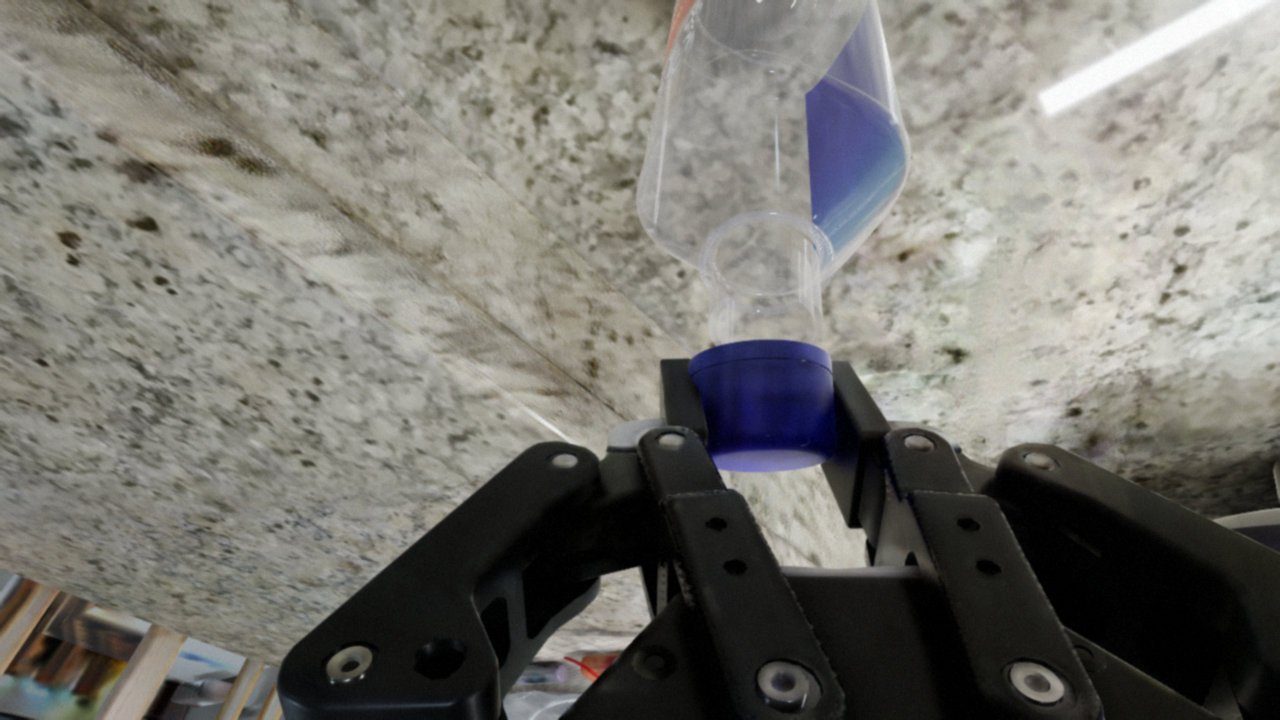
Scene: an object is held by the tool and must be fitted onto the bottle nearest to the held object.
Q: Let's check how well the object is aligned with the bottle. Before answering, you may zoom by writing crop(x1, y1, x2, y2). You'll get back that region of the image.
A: crop(580, 190, 870, 480)
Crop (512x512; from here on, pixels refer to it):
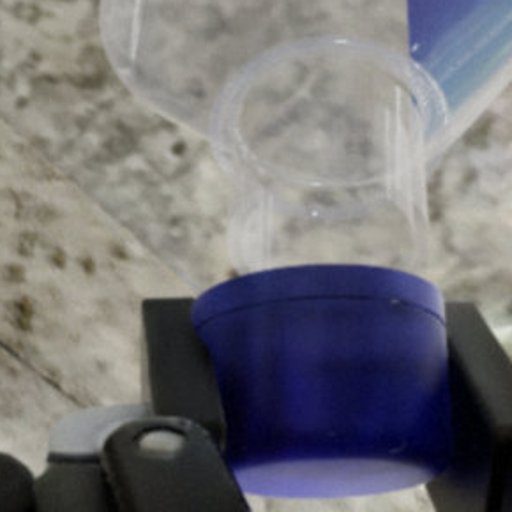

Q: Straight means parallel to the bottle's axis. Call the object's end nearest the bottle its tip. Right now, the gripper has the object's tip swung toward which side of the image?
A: Left

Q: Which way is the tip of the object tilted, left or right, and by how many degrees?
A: Left, 4 degrees

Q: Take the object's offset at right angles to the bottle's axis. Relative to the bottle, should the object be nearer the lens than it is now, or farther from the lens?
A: Nearer

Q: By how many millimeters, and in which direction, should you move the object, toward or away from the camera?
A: 4.7 mm toward the camera

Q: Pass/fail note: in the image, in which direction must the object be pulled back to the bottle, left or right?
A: Right

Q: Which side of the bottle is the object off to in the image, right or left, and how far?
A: Left, 1.3 mm

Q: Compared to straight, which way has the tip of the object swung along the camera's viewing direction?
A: Toward the camera

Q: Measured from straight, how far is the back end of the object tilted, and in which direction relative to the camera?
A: 23°, away from the camera
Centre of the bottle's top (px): x=326, y=244
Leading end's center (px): x=314, y=306
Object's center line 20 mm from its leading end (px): x=323, y=463
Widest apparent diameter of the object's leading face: 252 px
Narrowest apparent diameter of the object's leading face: 79 px
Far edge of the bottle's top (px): x=325, y=311
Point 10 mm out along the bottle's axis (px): x=325, y=304
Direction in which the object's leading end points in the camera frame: [0.00, -0.95, 0.33]
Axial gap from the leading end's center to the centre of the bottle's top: 6.3 mm
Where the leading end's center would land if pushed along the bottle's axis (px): x=315, y=269
